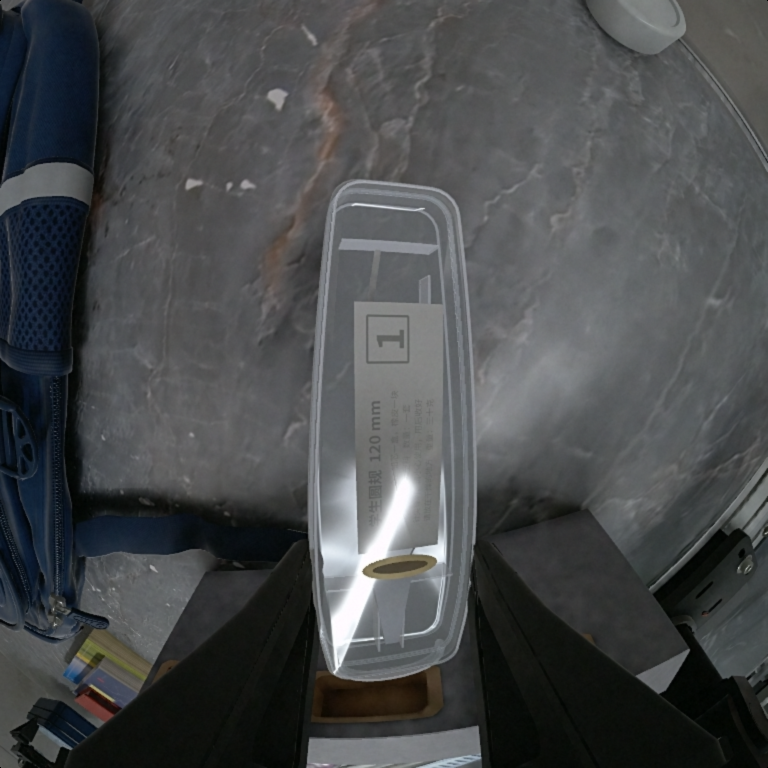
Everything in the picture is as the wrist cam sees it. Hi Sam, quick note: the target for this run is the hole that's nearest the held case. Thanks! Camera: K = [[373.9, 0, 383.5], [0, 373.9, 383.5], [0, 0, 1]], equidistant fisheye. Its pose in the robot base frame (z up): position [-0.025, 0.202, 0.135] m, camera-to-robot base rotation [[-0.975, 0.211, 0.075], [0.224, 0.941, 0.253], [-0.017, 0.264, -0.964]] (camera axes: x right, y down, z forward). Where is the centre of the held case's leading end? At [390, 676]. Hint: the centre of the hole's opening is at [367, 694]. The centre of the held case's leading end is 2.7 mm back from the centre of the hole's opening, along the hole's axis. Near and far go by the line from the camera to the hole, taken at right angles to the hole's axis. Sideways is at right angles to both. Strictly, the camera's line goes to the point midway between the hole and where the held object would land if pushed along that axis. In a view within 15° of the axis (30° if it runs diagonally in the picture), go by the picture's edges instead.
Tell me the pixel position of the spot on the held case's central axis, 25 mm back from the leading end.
[391, 624]

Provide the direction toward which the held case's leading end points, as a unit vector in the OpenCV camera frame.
[0.00, 1.00, 0.08]

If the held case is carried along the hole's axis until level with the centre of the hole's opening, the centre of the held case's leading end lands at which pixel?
[392, 679]

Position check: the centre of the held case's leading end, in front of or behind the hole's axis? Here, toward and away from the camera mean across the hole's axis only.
behind

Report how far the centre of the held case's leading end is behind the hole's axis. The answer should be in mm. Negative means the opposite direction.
1.3

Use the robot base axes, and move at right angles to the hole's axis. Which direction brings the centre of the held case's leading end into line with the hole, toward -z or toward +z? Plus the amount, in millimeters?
+z, 5.2 mm

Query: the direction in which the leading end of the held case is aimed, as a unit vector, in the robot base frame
[0.21, 0.96, 0.18]

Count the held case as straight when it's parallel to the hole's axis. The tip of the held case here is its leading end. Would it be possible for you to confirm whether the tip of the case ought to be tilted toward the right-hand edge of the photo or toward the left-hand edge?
It ought to be tilted toward the right-hand edge.

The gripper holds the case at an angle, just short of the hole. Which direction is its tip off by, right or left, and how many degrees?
Left, 15.7 degrees

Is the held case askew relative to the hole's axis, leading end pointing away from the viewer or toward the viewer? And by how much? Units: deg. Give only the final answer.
toward, 4.6°

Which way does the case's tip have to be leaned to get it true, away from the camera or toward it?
Away

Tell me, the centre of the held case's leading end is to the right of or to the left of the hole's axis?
right

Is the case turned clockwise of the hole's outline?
No.

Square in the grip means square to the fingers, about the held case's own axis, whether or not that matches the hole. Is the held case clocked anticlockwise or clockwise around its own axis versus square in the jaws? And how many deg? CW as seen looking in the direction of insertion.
anticlockwise, 14.0°

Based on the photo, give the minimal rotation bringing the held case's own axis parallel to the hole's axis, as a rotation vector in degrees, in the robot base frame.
[-11, 0, 12]

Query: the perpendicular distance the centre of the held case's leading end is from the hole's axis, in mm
9.8 mm
